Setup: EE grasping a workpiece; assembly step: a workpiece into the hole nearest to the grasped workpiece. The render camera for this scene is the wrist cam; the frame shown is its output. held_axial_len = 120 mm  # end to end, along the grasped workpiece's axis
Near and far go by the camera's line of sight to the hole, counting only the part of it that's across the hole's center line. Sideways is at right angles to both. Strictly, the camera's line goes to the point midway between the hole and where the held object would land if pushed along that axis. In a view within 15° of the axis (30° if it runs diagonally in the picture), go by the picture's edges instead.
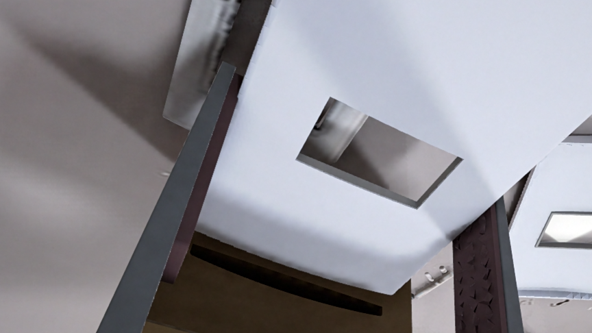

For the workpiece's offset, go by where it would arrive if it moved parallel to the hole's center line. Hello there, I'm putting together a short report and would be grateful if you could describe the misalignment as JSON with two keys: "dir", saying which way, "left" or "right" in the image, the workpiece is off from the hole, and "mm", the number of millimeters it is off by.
{"dir": "left", "mm": 4}
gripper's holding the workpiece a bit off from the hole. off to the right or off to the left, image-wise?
to the left
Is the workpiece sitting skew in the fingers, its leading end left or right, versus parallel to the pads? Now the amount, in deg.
Right, 0.3°
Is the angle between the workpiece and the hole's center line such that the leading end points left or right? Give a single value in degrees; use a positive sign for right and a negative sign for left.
1.3
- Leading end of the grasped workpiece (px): (298, 263)
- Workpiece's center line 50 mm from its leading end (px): (361, 176)
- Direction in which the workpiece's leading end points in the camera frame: [-0.46, 0.54, 0.71]
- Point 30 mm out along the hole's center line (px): (326, 245)
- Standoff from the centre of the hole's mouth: 15 mm
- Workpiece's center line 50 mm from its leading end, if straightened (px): (364, 178)
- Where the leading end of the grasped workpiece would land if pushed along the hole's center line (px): (283, 282)
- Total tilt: 1.3°
